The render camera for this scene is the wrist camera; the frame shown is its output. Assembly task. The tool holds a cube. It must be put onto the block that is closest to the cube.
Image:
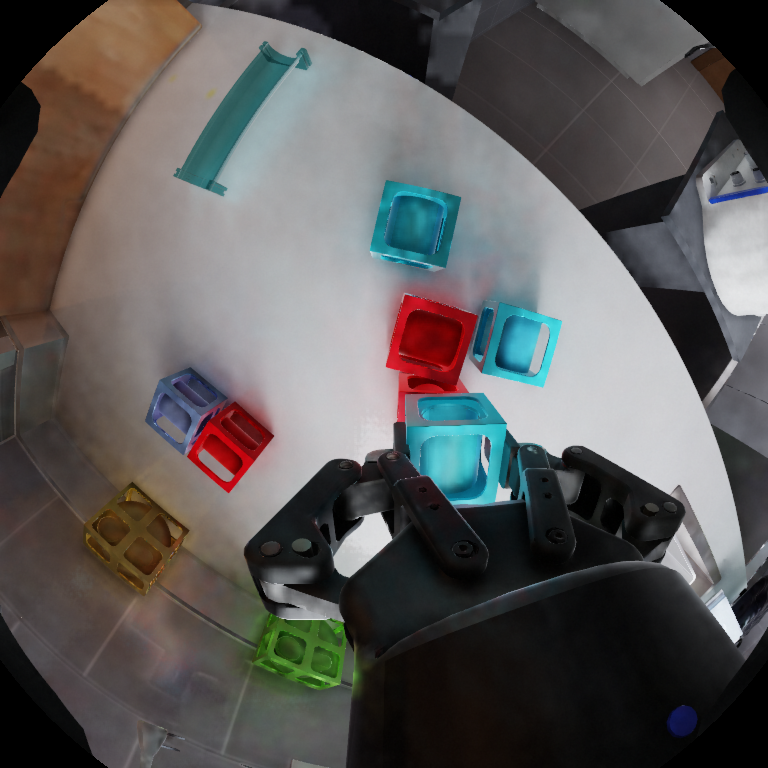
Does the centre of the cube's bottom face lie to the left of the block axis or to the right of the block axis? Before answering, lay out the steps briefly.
Leading end at [443, 429], block at [432, 426]
Gap along the axis ≈ 16.9 mm
Pushed straight on, it lands at [440, 418]
Its miss has a component of 8.9 px to the right
Scale that way ≈ 1.59 px/mm
Offset = 8.9 / 1.59 = 5.6 mm
=> Right
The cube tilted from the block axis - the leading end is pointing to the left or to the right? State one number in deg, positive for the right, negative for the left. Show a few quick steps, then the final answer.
Leading end at [443, 429]
30 mm back along its center line: [452, 454]
If it were straight, that would be at [451, 454]
The difference has a component of 1.5 px to the right
At about 2.02 px/mm, that's 1.5 / 2.02 = 0.7 mm
Its tail end leans asin(0.7 / 30) = 1° that way, so its leading end points to the left
=> -1
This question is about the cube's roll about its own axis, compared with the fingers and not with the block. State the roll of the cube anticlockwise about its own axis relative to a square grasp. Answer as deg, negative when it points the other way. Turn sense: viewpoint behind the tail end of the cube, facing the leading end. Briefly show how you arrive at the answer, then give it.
Across its leading end, its midline runs from [404, 430] to [480, 428]
Square in the fingers, that would run from [404, 430] to [480, 428]
So it's rolled about 0°
=> 0
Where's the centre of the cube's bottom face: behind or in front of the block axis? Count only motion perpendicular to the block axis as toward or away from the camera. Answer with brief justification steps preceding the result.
Leading end at [443, 429], block at [432, 426]
Gap along the axis ≈ 16.9 mm
Pushed straight on, it lands at [440, 418]
Its miss has a component of 5.7 px toward the viewer
Scale that way ≈ 1.45 px/mm
Offset = 5.7 / 1.45 = 3.9 mm
=> In front
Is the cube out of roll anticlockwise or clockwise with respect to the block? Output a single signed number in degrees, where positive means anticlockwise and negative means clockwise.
2
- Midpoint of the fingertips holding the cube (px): [445, 435]
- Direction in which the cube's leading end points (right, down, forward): [0.01, -0.28, 0.96]
